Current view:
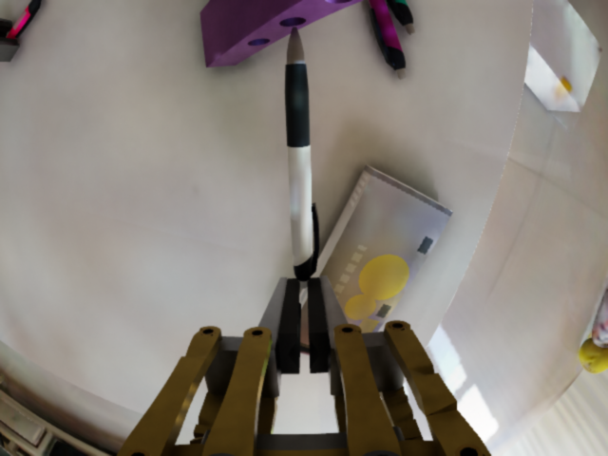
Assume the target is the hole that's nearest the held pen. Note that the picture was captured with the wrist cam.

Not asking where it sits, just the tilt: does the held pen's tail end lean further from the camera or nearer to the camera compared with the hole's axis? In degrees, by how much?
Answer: Further, 8°

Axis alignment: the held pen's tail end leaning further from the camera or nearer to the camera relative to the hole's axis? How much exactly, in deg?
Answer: Further, 8°

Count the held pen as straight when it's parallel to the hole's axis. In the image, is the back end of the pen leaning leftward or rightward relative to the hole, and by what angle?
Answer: Leftward, 6°

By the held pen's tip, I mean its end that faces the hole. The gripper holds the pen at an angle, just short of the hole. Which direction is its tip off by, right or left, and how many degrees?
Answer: Right, 6 degrees

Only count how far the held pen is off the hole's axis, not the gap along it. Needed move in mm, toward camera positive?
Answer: -3.2 mm
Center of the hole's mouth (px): (292, 22)
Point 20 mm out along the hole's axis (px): (298, 62)
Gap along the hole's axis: 3.7 mm
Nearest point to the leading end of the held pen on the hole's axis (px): (293, 29)
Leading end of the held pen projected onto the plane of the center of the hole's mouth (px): (293, 19)
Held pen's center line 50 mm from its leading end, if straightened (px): (309, 135)
